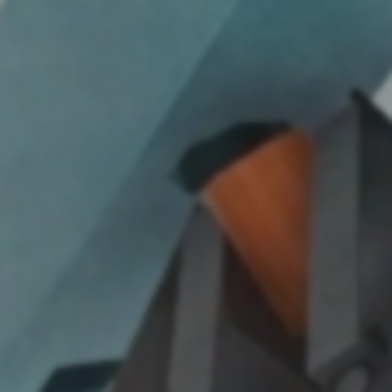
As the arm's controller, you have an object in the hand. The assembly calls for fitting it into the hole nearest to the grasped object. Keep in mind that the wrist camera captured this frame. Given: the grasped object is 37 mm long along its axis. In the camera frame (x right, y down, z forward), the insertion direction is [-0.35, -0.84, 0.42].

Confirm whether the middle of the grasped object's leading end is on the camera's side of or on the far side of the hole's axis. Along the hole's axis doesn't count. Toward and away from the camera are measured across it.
Camera's side
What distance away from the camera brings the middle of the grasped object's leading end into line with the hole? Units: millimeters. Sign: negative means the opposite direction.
7
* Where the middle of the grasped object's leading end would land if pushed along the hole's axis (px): (240, 126)
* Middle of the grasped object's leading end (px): (252, 159)
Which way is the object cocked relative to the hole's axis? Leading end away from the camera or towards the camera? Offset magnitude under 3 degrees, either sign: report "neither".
Towards
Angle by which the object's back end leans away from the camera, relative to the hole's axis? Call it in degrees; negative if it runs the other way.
19
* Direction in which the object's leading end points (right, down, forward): [-0.54, -0.84, 0.08]
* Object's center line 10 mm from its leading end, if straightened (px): (283, 242)
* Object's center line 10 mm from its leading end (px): (304, 240)
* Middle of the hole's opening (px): (236, 158)
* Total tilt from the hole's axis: 22 degrees
